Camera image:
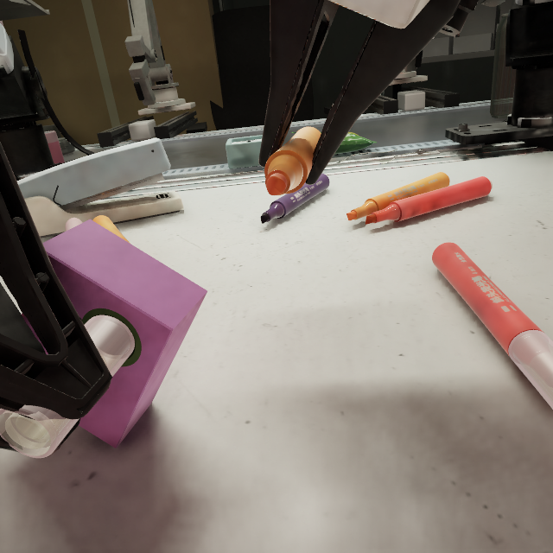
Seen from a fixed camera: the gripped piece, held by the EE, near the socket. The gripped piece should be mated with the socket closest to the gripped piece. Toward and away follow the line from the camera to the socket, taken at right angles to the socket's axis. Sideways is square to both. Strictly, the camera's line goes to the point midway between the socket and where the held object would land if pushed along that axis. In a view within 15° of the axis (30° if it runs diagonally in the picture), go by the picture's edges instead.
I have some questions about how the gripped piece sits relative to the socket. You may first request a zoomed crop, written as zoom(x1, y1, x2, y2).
zoom(0, 260, 250, 510)
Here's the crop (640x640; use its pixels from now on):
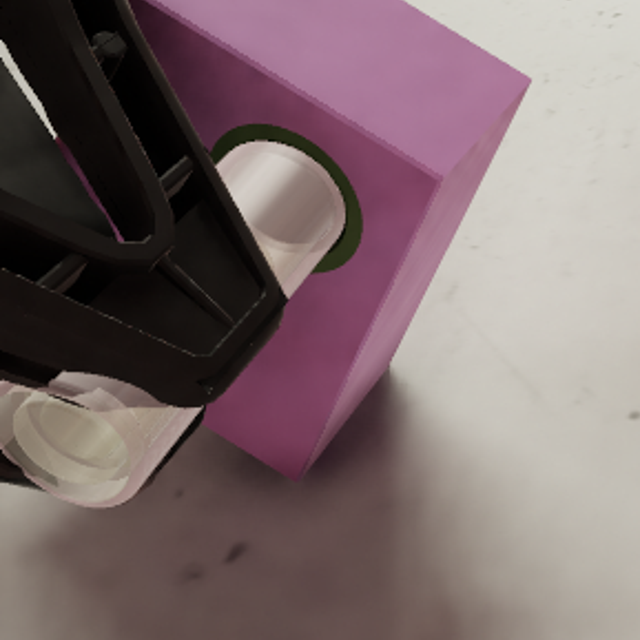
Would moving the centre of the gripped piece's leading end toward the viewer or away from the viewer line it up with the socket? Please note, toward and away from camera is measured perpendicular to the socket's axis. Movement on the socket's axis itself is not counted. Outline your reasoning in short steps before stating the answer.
Leading end at [282, 197], socket at [283, 200]
Gap along the axis ≈ 3.5 mm
Pushed straight in, it lands at [300, 181]
Its miss has a component of 25.4 px toward the viewer
Scale that way ≈ 6.11 px/mm
Offset = 25.4 / 6.11 = 4.2 mm
Answer: Away
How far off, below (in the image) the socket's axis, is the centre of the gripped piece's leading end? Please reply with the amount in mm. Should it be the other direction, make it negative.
-0.4
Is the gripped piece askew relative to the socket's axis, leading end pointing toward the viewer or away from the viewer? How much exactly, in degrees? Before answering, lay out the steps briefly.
If it were straight, the gripped piece would be seen about 49° from end-on
It's seen about 47° from end-on
Its rear end leans 49 - 47 = 2° toward the viewer, so its leading end points away from the viewer
Answer: 2° away
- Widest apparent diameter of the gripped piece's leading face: 139 px
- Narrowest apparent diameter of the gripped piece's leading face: 97 px
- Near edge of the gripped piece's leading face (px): [319, 163]
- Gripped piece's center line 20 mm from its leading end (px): [177, 316]
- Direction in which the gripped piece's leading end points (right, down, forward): [0.20, -0.47, 0.86]
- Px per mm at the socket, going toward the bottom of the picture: 8.7
